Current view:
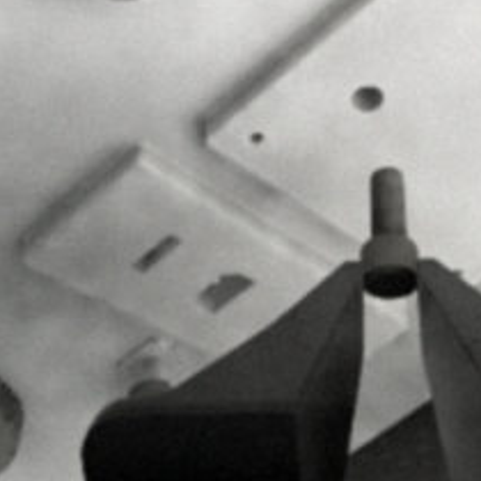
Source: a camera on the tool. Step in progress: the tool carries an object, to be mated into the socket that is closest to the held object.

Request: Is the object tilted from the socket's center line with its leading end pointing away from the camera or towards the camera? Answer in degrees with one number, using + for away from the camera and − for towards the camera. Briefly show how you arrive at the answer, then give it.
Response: Leading end at [386, 178]
20 mm back along its center line: [389, 249]
If it were straight, that would be at [403, 244]
The difference has a component of 2.5 px away from the camera
At about 3.03 px/mm, that's 2.5 / 3.03 = 0.8 mm
Its tail end leans asin(0.8 / 20) = 2° that way, so its leading end points towards the camera
Final answer: -2
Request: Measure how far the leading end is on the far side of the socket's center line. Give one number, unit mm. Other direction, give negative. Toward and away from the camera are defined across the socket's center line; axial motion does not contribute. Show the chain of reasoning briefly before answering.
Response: Leading end at [386, 178], socket at [367, 99]
Gap along the axis ≈ 31.1 mm
Pushed straight in, it lands at [366, 94]
Its miss has a component of 4.7 px towards the camera
Scale that way ≈ 2.82 px/mm
Offset = 4.7 / 2.82 = 1.7 mm
Final answer: -1.7
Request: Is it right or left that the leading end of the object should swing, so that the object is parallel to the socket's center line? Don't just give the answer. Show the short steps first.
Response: Leading end at [386, 178]
20 mm back along its center line: [389, 249]
If it were straight, that would be at [403, 244]
The difference has a component of 15.0 px left
At about 4.57 px/mm, that's 15.0 / 4.57 = 3.3 mm
Its tail end leans asin(3.3 / 20) = 9° that way, so its leading end points right
Final answer: Left
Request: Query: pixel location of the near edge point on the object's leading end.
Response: [384, 166]
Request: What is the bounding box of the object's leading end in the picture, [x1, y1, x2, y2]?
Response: [370, 166, 403, 189]
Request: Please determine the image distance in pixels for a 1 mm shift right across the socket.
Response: 3.7
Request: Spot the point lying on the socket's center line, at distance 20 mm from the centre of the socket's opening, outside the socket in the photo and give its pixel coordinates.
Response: [380, 150]
